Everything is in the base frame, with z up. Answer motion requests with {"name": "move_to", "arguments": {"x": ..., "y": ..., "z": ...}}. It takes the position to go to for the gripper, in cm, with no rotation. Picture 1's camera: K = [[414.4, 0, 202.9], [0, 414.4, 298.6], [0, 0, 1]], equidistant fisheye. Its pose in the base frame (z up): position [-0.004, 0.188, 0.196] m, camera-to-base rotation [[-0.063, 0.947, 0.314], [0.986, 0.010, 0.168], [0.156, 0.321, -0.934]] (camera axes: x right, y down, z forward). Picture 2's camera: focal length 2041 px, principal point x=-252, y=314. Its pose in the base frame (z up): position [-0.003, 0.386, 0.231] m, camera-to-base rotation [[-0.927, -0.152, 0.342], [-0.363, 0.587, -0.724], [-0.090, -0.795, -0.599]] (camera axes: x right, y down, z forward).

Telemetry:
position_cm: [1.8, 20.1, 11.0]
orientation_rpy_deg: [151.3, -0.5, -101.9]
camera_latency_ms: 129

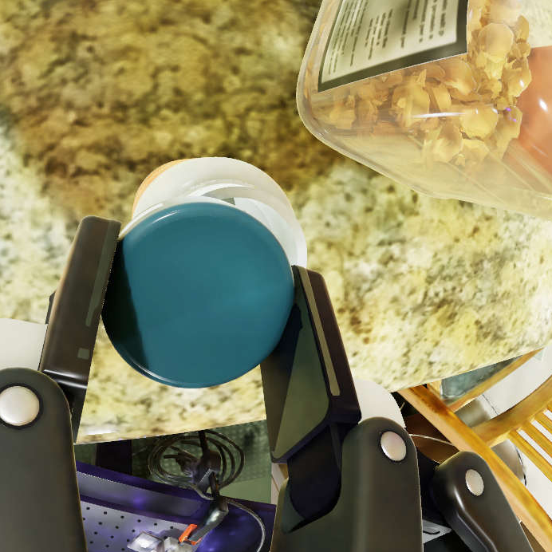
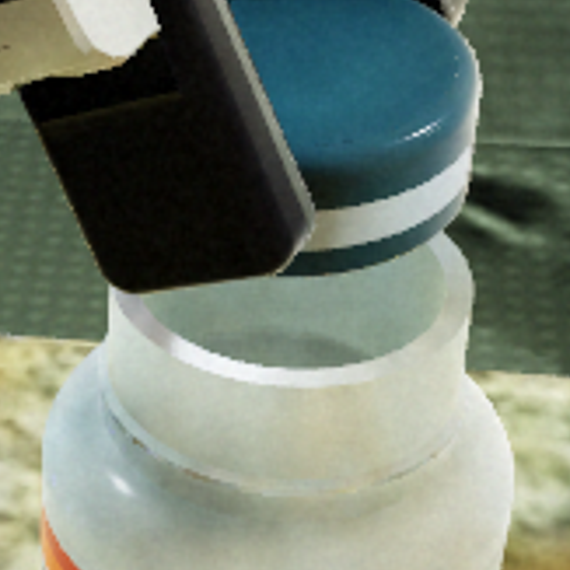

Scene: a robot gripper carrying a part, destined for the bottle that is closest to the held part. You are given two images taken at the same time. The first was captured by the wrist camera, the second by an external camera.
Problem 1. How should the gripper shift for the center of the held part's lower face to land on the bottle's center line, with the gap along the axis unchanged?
{"name": "move_to", "arguments": {"x": 1.4, "y": 21.2, "z": 11.0}}

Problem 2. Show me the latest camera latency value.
129 ms

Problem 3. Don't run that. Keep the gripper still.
{"name": "move_to", "arguments": {"x": 1.8, "y": 20.1, "z": 11.0}}
